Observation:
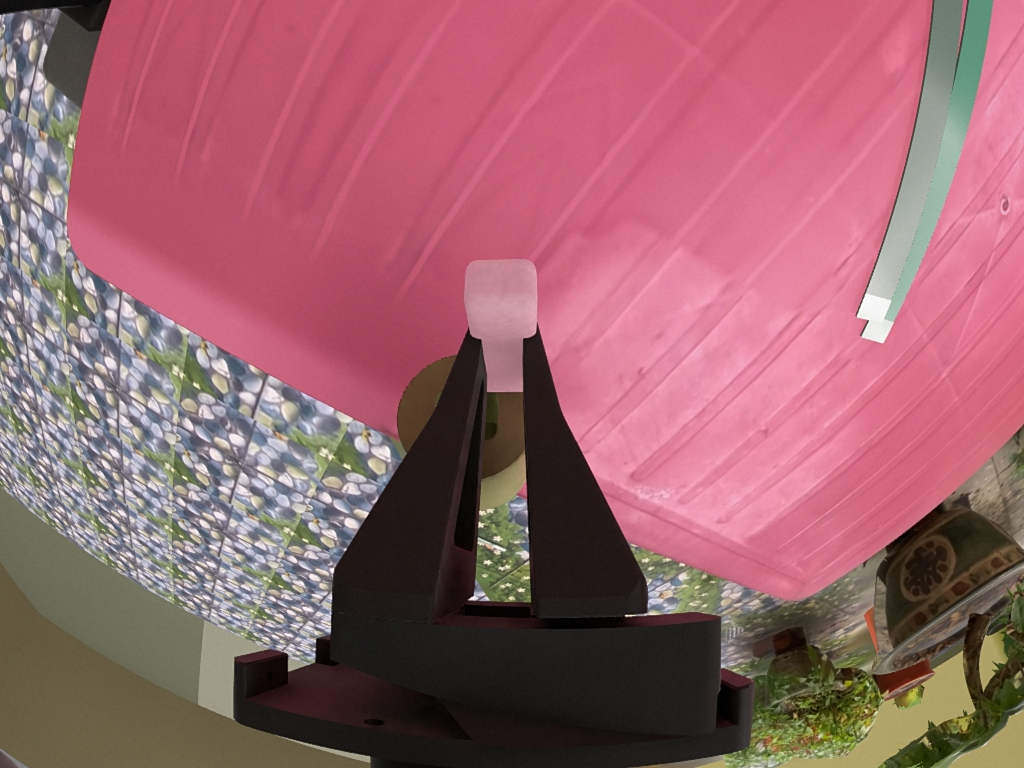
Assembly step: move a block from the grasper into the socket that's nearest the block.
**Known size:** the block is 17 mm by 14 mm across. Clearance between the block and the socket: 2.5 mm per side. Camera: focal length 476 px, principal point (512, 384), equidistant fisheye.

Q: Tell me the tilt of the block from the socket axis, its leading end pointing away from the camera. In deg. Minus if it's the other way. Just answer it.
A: +1
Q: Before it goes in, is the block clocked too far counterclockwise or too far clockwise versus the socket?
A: counterclockwise
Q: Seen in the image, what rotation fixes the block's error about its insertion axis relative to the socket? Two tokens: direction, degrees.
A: clockwise 2
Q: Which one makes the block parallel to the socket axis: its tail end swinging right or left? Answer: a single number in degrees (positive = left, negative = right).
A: -1
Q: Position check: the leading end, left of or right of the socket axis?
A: Right
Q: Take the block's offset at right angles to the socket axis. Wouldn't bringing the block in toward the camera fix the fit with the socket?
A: Yes
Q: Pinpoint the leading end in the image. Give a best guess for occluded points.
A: (507, 375)
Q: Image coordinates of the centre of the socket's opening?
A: (466, 413)
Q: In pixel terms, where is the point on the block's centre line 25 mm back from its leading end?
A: (504, 334)
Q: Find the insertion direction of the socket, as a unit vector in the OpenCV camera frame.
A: [0.00, 0.46, 0.89]
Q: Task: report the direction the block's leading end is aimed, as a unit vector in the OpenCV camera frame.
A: [0.03, 0.43, 0.90]
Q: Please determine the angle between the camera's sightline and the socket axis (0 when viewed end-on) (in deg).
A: 24
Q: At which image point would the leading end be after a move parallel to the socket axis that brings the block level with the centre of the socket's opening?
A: (507, 395)
